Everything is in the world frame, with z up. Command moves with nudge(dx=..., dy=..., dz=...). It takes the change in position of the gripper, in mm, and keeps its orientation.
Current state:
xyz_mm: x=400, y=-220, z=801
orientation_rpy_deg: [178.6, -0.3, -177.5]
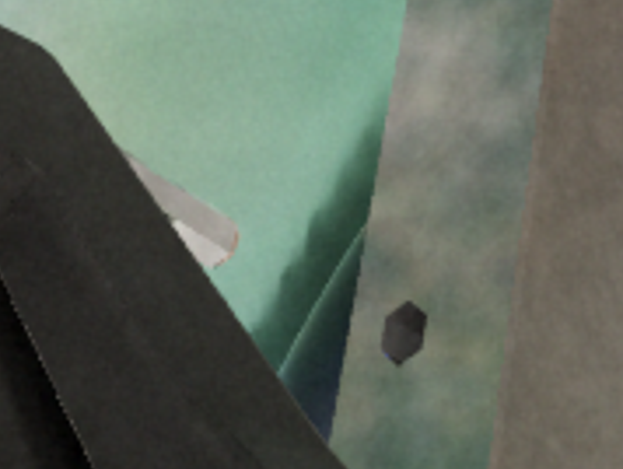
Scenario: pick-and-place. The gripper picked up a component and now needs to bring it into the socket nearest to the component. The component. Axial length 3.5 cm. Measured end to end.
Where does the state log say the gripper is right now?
x=400, y=-220, z=801
